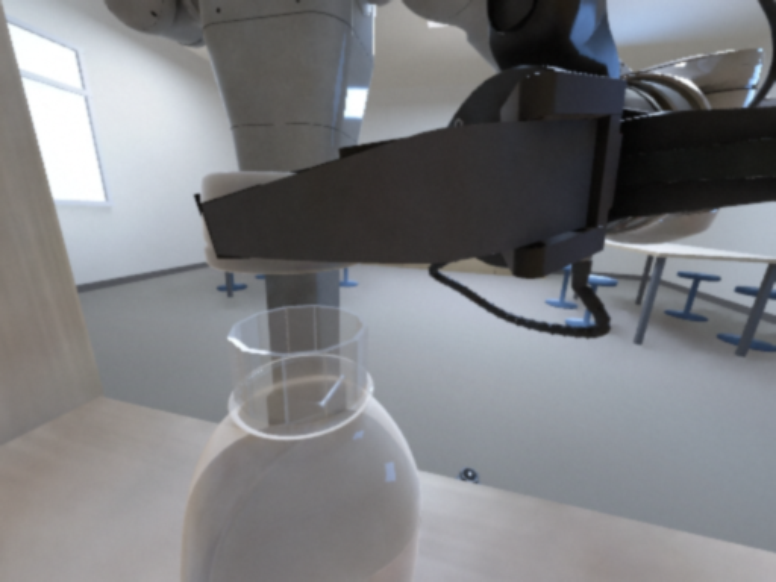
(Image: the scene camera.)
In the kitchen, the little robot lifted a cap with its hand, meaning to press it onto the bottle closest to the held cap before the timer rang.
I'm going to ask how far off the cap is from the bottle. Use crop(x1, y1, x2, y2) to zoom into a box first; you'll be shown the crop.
crop(150, 160, 430, 440)
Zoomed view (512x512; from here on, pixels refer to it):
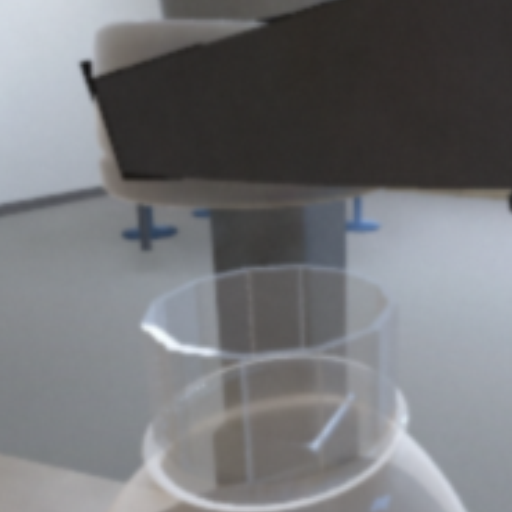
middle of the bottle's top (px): x=278, y=301
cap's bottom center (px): x=260, y=180
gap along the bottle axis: 0.0166 m
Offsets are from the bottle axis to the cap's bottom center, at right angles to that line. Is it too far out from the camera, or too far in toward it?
Too far out from the camera, 8.4 mm.
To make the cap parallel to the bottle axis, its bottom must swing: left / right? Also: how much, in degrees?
left, 1°
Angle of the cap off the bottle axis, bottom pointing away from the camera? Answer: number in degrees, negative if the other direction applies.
0
